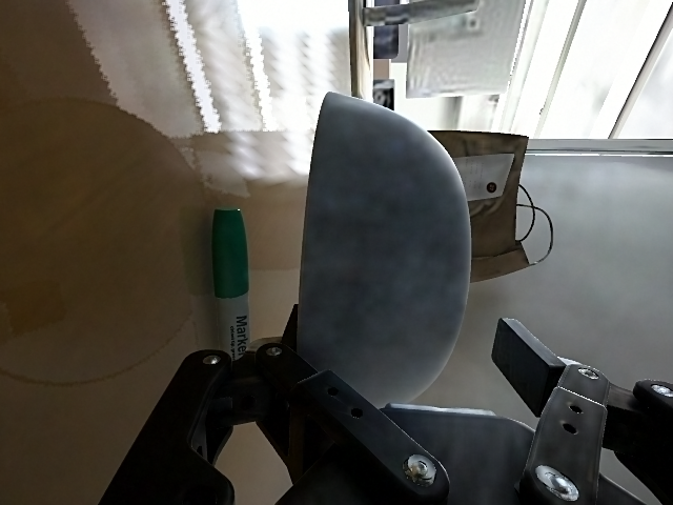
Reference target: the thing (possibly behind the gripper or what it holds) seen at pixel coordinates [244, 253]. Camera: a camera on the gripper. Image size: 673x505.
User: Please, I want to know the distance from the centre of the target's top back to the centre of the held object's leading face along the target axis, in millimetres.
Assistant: 47 mm

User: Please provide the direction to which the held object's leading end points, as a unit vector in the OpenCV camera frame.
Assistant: [-1.00, -0.08, 0.02]

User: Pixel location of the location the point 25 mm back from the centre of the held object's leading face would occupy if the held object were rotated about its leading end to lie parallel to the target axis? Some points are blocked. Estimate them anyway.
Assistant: [362, 261]

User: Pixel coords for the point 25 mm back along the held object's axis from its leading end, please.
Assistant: [362, 262]

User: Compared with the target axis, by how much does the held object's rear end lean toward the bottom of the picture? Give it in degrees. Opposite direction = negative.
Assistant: +0.4

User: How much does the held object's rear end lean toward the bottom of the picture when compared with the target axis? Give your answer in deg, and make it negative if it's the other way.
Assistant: +0.4

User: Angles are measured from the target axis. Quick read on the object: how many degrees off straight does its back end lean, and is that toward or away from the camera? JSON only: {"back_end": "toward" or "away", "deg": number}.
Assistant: {"back_end": "away", "deg": 8.9}

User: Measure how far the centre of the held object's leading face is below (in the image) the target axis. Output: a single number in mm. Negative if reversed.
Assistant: 0
